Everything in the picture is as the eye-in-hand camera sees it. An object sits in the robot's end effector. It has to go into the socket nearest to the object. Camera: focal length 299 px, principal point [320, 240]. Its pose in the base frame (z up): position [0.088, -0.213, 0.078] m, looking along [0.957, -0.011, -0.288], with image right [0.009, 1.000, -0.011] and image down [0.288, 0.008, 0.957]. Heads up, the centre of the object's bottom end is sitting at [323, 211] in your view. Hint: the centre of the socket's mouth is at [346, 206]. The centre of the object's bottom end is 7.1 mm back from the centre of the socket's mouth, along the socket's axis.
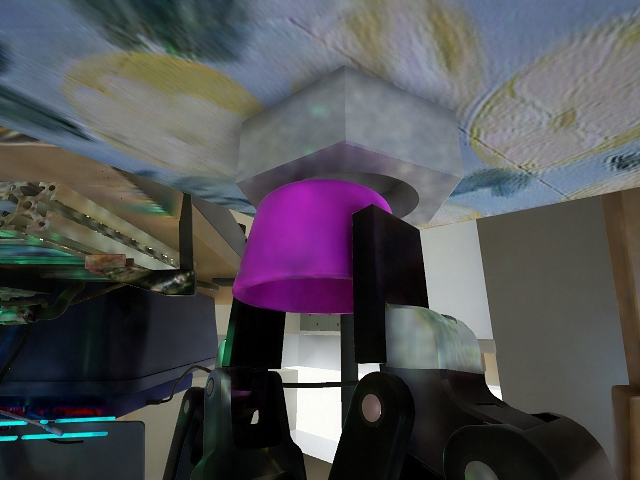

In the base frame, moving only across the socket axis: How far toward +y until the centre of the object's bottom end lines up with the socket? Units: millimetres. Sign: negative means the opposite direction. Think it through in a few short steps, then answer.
Move to the right ≈ 9.1 mm, along [-0.04, 1.00, 0.00]
Move away from the viewer ≈ 13.0 mm, along [1.00, 0.04, 0.00]
y: 9.1 × 1.0 + 13.0 × 0.04 = 9.6 mm
Answer: +9.6
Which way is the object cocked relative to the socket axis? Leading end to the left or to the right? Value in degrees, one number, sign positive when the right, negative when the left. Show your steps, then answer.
Leading end at [323, 211]
30 mm back along its center line: [323, 288]
If it were straight, that would be at [323, 289]
The difference has a component of 0.0 px to the right
At about 2.87 px/mm, that's 0.0 / 2.87 = 0.0 mm
Its back end leans asin(0.0 / 30) = 0° that way
Answer: 0
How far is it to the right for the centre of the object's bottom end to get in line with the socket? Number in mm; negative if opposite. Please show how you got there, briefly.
Leading end at [323, 211], socket at [346, 206]
Gap along the axis ≈ 7.1 mm
Pushed straight in, it lands at [324, 194]
Its miss has a component of 22.4 px to the left
Scale that way ≈ 2.45 px/mm
Offset = 22.4 / 2.45 = 9.1 mm
Answer: +9.1
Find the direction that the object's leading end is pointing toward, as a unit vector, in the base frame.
[0.11, 0.00, -0.99]
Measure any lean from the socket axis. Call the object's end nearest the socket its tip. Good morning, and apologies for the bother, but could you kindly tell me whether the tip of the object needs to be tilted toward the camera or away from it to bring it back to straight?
Toward
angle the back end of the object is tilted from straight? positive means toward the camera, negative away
+6°
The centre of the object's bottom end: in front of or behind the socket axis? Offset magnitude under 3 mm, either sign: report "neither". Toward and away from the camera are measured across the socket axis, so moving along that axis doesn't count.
In front
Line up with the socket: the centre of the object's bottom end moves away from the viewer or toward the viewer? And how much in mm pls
13.0 mm away
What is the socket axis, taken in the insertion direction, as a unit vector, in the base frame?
[0.00, 0.00, -1.00]
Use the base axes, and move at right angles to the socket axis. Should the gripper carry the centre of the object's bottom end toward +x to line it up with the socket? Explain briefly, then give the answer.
Move to the right ≈ 9.1 mm, along [-0.04, 1.00, 0.00]
Move away from the viewer ≈ 13.0 mm, along [1.00, 0.04, 0.00]
x: 9.1 × -0.04 + 13.0 × 1.0 = 12.6 mm
Answer: Yes
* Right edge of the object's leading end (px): [385, 210]
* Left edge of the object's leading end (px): [263, 211]
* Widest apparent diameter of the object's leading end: 124 px
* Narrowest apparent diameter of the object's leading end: 61 px
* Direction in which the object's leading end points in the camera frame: [0.02, -0.92, 0.39]
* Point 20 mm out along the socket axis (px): [347, 252]
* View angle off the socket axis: 67°
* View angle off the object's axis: 61°
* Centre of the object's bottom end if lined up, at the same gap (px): [346, 222]
